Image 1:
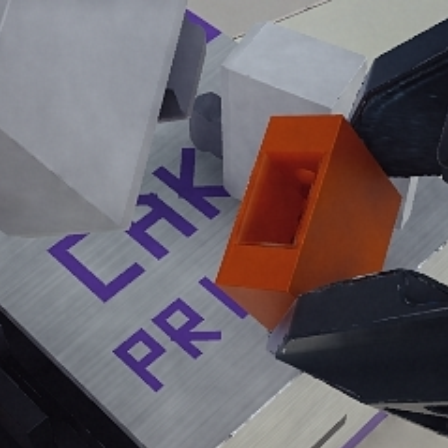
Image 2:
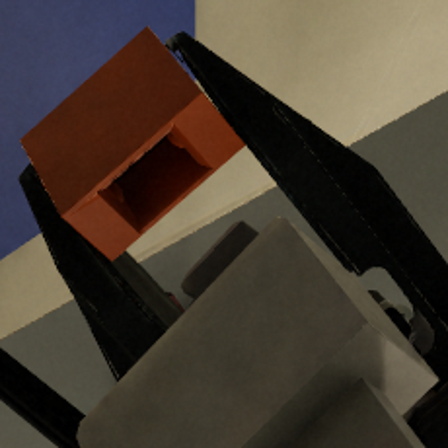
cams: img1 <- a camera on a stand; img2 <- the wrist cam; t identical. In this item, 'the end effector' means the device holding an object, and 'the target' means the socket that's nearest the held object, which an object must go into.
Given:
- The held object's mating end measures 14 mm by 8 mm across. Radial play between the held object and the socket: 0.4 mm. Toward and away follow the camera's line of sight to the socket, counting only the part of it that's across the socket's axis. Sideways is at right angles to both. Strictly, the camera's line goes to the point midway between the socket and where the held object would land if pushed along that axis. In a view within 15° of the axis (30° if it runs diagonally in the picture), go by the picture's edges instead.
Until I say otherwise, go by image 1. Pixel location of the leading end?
x=184, y=88

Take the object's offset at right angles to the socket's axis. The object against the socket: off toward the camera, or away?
away

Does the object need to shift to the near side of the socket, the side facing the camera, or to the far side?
near

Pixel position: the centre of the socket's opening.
x=279, y=198

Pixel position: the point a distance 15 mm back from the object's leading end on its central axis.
x=124, y=24

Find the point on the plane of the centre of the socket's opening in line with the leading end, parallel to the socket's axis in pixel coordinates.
x=276, y=186

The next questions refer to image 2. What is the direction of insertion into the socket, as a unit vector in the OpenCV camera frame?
[-0.44, -0.64, 0.63]

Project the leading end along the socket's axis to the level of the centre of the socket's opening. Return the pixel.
x=161, y=166

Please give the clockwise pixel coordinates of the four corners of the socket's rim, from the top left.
x=102, y=191, x=173, y=129, x=208, y=168, x=139, y=227

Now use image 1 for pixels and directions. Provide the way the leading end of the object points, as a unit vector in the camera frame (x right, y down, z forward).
[0.52, 0.43, 0.74]

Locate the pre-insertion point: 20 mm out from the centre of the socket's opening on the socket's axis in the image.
x=217, y=134

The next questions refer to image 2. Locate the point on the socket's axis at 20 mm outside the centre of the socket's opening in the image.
x=195, y=239

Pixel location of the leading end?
x=220, y=255

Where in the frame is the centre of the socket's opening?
x=155, y=179

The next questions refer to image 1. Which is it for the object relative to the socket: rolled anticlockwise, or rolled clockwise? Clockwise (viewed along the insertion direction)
anticlockwise

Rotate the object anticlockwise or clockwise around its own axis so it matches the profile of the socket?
clockwise

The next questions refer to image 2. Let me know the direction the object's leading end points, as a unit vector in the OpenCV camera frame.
[-0.44, -0.64, 0.63]
